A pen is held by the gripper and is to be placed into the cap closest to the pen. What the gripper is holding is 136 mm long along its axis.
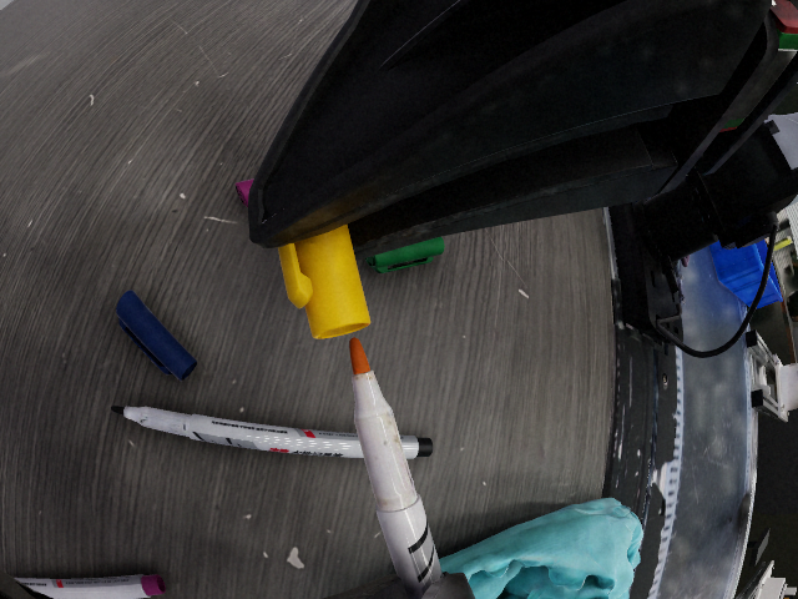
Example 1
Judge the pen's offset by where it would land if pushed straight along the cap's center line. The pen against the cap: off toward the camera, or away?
away

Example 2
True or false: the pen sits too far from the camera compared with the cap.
True

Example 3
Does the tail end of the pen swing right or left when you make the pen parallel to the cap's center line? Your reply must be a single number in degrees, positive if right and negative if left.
1.1

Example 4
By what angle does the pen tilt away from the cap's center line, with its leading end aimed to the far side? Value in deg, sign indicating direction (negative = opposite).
-4.3

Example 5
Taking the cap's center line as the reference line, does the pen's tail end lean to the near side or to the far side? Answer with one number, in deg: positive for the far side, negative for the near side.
4.3

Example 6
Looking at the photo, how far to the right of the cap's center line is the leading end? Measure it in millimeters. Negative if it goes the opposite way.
1.8

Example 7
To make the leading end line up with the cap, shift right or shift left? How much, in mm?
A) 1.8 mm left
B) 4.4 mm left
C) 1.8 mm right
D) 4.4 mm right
A
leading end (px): (353, 337)
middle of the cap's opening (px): (342, 331)
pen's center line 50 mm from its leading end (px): (412, 550)
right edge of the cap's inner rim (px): (366, 324)
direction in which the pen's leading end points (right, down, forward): [-0.24, -0.96, 0.12]

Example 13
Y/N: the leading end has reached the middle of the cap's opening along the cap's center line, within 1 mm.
yes
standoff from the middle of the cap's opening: 0.6 mm
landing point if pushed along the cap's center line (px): (352, 334)
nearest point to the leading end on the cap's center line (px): (342, 334)
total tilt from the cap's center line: 4.5°
